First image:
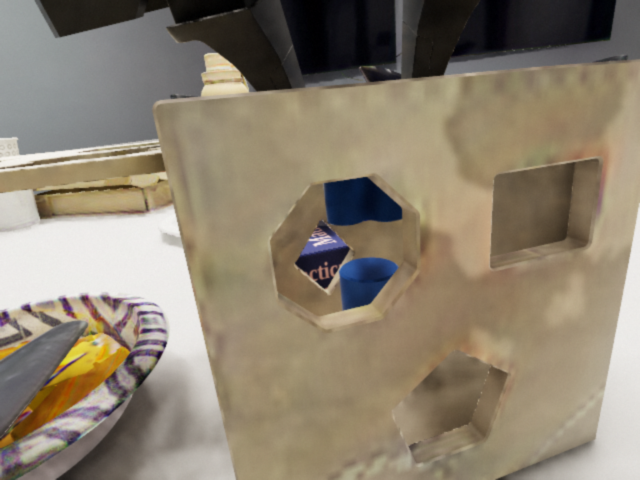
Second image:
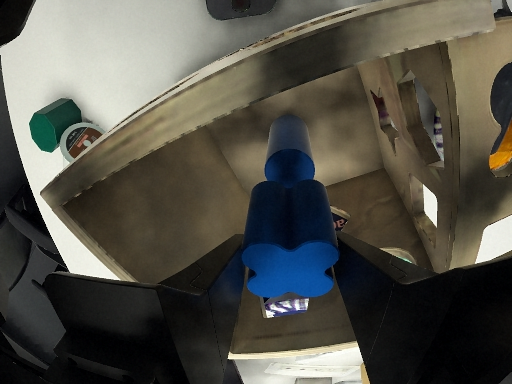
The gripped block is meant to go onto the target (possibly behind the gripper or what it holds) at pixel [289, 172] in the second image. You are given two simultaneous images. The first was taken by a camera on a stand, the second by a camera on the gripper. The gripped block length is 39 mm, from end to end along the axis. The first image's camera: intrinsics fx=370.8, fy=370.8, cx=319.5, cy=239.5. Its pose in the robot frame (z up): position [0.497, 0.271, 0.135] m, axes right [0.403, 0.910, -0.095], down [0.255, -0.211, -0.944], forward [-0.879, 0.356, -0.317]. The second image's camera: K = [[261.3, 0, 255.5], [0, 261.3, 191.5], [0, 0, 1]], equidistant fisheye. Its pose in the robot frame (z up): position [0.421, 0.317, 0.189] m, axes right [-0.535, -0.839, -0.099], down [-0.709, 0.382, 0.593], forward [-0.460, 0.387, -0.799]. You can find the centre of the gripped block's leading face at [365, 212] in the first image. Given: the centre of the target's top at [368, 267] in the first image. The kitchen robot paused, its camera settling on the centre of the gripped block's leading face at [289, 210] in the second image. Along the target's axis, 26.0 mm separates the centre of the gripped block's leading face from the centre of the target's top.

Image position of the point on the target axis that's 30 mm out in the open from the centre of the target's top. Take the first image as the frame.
[365, 207]

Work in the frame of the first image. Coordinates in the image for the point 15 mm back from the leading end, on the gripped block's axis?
[363, 181]

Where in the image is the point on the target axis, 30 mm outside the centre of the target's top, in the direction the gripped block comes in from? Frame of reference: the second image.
[290, 206]

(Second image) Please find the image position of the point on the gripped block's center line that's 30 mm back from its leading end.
[290, 255]

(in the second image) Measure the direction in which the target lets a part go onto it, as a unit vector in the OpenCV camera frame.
[0.10, -0.59, 0.80]

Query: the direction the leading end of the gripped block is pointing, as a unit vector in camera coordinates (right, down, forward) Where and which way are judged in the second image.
[0.09, -0.58, 0.81]

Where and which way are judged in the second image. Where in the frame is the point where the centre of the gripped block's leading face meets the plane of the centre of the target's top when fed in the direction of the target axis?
[289, 180]

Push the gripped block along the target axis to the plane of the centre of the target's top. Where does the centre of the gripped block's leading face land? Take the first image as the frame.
[368, 263]

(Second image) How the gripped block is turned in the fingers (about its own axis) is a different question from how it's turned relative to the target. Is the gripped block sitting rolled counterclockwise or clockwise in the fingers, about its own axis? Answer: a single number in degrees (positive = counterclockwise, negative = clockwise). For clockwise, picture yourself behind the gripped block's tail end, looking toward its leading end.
3

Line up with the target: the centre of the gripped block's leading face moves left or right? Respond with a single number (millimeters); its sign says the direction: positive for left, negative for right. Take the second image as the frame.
-0.4

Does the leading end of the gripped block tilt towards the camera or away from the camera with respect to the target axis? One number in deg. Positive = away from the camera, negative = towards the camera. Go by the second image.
1

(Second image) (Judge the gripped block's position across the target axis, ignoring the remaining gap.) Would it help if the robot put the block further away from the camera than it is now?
No

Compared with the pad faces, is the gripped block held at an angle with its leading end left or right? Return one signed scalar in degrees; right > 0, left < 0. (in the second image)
4

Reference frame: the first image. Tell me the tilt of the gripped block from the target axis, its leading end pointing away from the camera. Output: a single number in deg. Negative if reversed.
1
